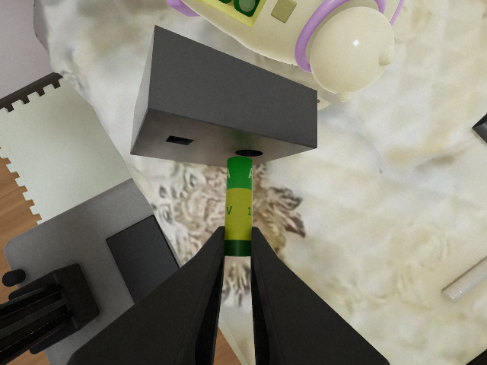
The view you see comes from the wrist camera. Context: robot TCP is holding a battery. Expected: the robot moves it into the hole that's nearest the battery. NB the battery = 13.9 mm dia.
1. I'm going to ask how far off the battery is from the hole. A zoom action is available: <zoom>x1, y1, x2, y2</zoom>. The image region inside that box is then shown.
<zoom>170, 120, 320, 270</zoom>
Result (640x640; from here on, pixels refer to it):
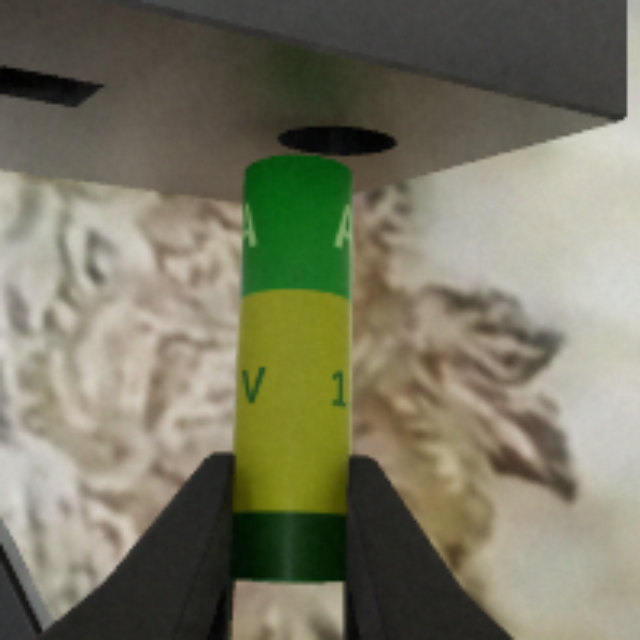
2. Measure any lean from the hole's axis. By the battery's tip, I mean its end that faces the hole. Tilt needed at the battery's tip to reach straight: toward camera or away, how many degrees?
Toward, 11°
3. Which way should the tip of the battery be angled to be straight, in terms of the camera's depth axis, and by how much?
Toward the camera, 11°
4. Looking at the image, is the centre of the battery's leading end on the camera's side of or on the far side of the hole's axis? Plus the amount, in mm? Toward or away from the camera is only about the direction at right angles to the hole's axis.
camera's side, 2.2 mm
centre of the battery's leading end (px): [299, 166]
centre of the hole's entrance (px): [337, 141]
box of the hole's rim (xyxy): [277, 125, 397, 155]
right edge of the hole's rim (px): [397, 144]
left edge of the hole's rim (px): [277, 139]
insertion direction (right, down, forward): [0.04, -0.99, 0.12]
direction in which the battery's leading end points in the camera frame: [0.02, -0.95, 0.30]
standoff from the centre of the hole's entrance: 4.0 mm
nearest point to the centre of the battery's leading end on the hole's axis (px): [335, 171]
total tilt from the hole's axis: 11°
